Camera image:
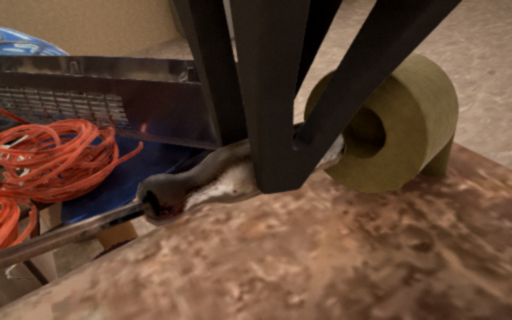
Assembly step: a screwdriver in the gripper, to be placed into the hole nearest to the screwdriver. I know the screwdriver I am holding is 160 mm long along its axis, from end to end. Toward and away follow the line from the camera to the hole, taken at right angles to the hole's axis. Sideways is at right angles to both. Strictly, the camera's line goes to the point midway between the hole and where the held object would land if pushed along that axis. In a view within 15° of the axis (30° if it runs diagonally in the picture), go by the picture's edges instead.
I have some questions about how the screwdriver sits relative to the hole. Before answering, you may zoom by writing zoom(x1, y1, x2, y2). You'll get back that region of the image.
zoom(160, 0, 430, 270)
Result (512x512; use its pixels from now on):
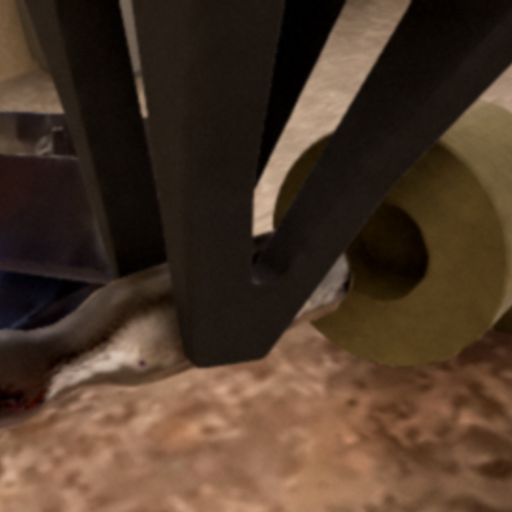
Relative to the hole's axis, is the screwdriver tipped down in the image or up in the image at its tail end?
up
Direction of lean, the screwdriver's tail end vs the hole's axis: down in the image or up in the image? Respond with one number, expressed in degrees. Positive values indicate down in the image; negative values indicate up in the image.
-8
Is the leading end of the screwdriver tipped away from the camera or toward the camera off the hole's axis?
toward
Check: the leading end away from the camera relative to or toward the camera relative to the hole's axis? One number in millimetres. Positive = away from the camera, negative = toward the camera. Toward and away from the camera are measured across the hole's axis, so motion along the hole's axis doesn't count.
7
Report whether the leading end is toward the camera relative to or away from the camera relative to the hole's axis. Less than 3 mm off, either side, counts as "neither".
away
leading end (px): [327, 262]
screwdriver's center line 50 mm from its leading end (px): [91, 349]
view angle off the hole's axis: 33°
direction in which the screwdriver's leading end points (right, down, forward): [0.82, -0.29, 0.49]
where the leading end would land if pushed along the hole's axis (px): [340, 255]
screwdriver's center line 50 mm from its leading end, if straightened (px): [140, 372]
